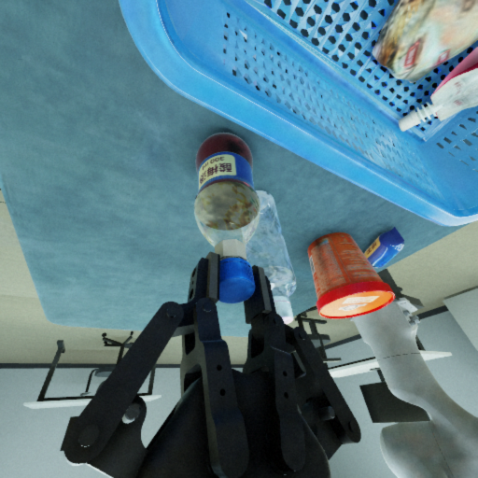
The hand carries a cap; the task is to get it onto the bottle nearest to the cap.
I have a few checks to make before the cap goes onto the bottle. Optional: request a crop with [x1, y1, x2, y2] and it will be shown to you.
[200, 220, 300, 320]
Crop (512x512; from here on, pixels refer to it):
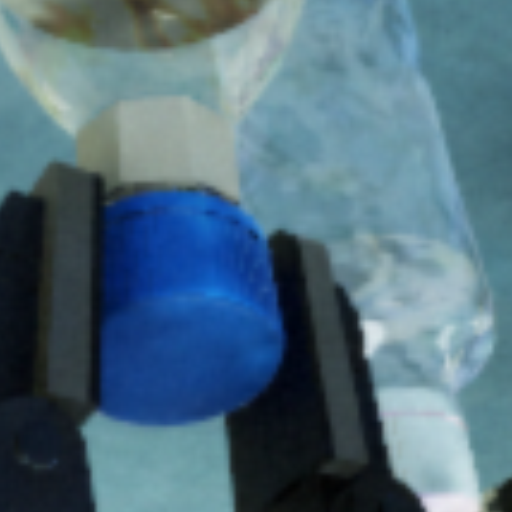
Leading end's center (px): [163, 264]
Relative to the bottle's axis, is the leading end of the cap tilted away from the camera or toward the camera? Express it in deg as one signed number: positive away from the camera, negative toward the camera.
+11
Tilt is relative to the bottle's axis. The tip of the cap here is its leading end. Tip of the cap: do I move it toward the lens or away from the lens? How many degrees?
Toward the lens, 11°
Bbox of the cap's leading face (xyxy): [56, 189, 267, 331]
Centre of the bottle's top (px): [160, 226]
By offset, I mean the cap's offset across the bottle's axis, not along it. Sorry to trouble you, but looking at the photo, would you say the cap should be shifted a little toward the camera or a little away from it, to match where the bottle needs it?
toward
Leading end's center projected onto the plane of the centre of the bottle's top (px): [161, 233]
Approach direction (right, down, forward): [-0.08, -0.78, 0.62]
